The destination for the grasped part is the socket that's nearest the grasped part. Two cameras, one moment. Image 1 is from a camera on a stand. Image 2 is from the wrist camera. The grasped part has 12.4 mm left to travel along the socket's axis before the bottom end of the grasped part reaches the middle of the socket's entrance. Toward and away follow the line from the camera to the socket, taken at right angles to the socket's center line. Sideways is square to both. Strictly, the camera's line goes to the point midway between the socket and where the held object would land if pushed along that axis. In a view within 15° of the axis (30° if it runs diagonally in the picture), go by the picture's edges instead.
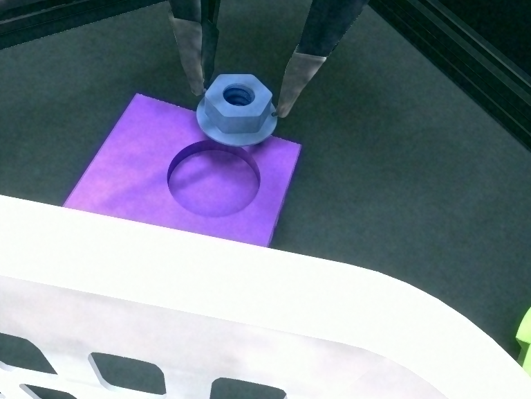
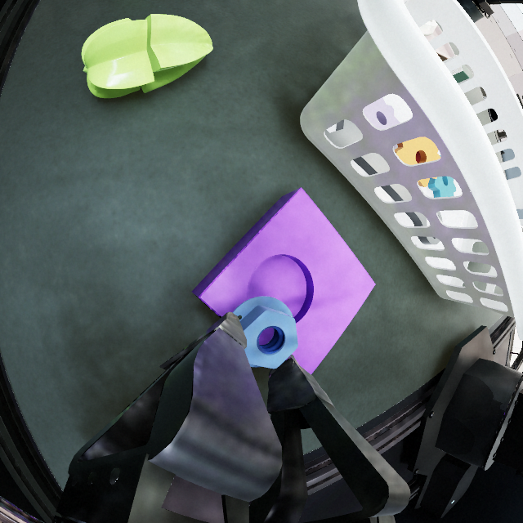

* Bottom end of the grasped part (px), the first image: (237, 116)
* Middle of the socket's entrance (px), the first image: (214, 176)
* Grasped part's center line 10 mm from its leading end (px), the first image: (238, 99)
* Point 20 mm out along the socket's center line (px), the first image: (215, 147)
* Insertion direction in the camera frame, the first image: [-0.11, 0.51, 0.85]
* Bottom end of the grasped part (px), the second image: (260, 332)
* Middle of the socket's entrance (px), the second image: (282, 291)
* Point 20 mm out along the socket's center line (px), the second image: (302, 296)
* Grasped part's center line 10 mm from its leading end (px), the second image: (269, 339)
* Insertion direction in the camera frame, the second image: [-0.39, 0.00, 0.92]
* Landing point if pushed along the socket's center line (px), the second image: (251, 326)
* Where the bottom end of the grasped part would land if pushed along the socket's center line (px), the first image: (235, 135)

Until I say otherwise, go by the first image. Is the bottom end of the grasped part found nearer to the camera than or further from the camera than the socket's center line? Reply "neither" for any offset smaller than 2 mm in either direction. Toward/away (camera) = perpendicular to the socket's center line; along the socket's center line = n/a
Further

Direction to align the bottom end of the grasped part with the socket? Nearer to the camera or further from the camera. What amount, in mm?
Nearer, 22.5 mm

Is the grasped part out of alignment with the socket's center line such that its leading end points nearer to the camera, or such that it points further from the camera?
Nearer

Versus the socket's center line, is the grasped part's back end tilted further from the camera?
Yes

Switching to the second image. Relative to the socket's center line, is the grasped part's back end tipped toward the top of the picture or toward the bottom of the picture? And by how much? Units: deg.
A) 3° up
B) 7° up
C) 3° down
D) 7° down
C

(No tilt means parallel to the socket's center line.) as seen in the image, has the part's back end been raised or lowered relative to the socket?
it's been lowered.
